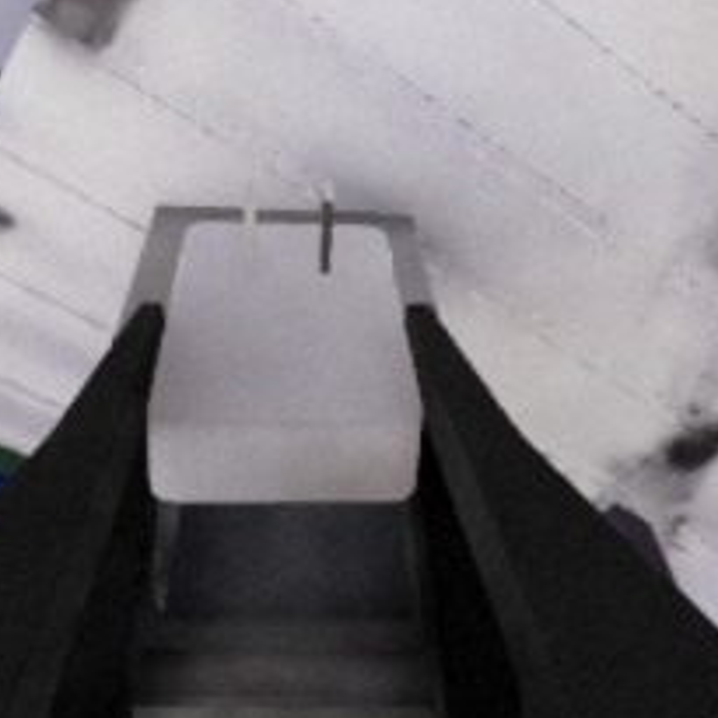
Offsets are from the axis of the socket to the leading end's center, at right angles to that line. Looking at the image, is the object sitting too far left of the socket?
Yes
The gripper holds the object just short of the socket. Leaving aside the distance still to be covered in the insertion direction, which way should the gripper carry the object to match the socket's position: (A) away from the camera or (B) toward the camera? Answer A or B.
B
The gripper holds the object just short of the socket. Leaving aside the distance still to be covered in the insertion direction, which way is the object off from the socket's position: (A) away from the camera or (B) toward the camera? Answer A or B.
A
